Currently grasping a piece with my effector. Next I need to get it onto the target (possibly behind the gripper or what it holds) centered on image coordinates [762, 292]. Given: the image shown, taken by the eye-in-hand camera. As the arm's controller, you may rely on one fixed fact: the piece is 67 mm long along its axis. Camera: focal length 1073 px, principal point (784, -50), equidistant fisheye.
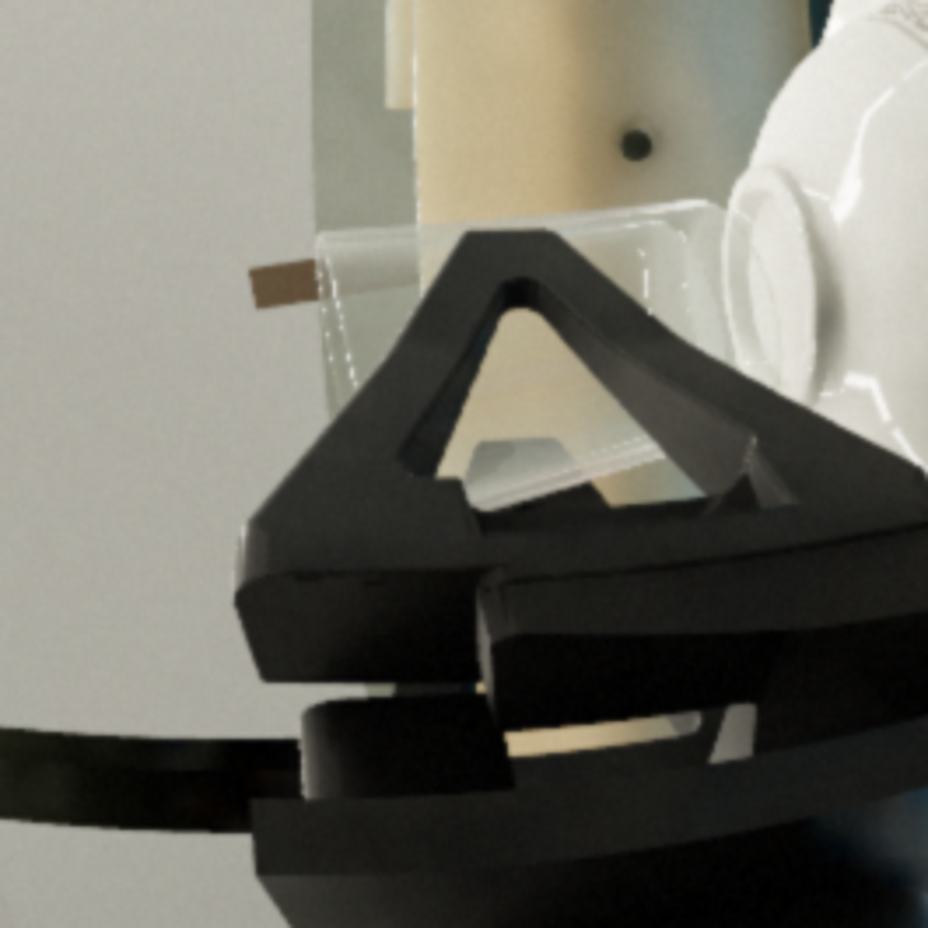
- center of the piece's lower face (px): (730, 311)
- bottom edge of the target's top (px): (777, 420)
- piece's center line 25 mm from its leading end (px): (594, 341)
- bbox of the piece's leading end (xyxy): [681, 200, 788, 420]
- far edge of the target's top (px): (722, 297)
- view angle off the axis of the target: 70 deg
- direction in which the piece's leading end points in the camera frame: [0.86, -0.06, 0.50]
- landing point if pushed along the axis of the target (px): (767, 307)

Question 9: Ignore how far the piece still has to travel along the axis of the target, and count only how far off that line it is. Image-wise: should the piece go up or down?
Up

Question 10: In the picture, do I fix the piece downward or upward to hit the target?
Fix it upward in the picture.

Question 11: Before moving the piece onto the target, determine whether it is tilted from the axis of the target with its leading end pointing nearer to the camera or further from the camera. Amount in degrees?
7 deg further

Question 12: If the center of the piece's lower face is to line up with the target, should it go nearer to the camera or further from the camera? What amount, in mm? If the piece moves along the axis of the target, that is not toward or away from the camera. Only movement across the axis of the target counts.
1.9 mm further

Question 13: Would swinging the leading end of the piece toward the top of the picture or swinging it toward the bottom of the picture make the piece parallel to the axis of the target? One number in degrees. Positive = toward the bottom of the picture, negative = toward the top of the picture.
+7
